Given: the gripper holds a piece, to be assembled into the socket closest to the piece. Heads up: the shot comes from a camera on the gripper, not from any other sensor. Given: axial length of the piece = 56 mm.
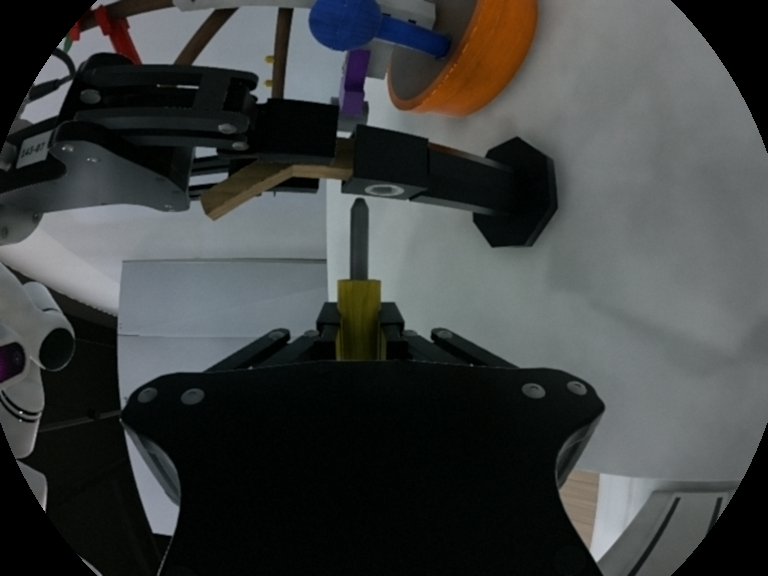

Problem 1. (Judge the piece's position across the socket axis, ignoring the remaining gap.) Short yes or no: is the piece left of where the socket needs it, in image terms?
Yes

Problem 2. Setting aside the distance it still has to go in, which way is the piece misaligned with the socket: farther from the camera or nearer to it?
Nearer
